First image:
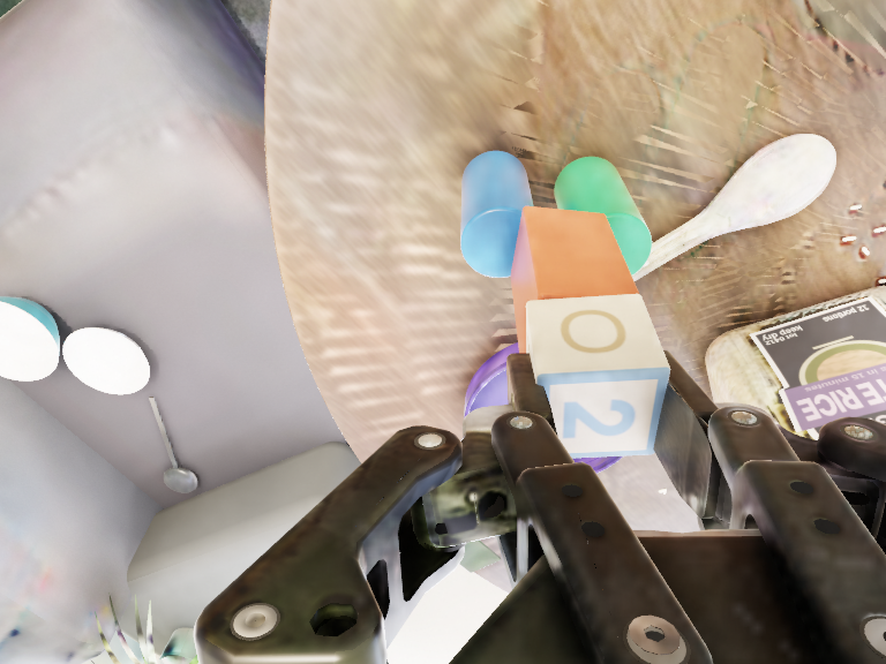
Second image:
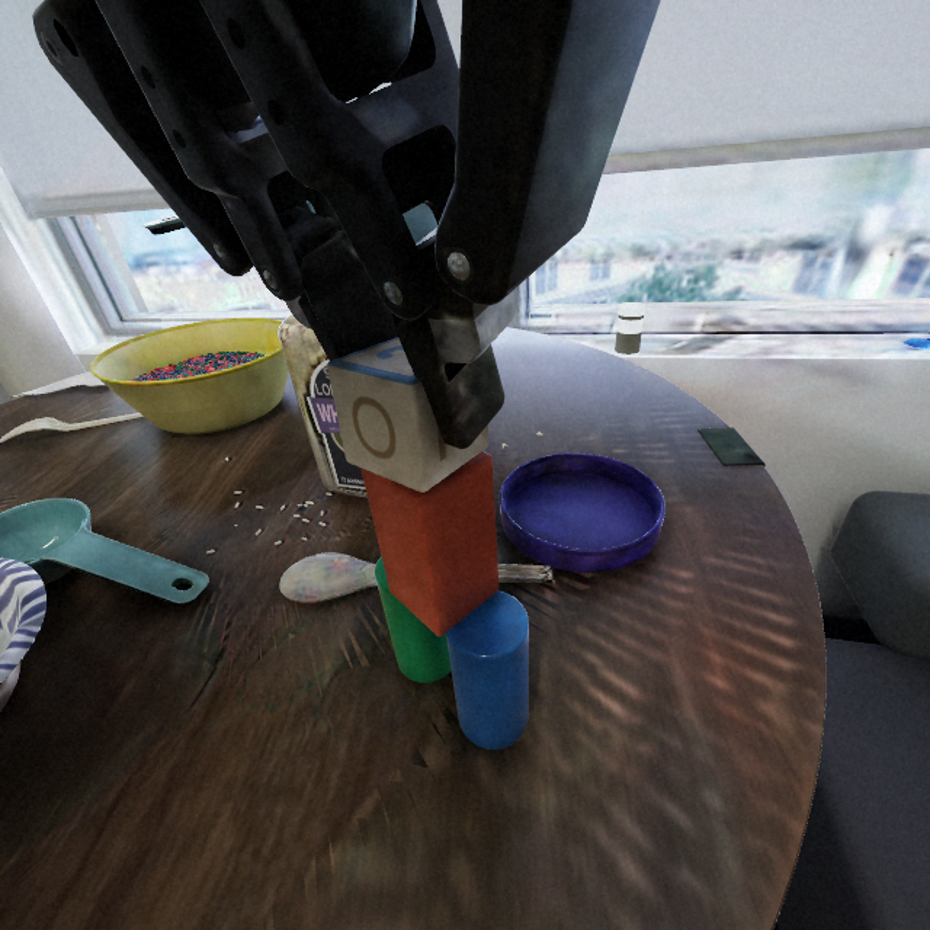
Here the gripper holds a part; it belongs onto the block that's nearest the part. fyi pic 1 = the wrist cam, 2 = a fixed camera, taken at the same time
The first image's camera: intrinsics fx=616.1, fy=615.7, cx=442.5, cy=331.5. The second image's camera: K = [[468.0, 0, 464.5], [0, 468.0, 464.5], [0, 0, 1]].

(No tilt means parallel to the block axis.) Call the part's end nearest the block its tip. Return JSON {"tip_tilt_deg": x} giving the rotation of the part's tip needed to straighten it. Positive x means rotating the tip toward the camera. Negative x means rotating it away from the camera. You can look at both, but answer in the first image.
{"tip_tilt_deg": -3}
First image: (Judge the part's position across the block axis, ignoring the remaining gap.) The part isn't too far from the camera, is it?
No, it isn't.
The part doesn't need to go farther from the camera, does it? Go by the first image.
Yes, it does.
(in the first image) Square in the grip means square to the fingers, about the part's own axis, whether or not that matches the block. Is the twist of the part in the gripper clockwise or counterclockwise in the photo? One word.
counterclockwise
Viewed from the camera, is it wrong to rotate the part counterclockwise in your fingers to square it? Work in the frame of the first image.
Yes
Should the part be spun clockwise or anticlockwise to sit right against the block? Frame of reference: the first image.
clockwise
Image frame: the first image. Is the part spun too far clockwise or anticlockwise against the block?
anticlockwise
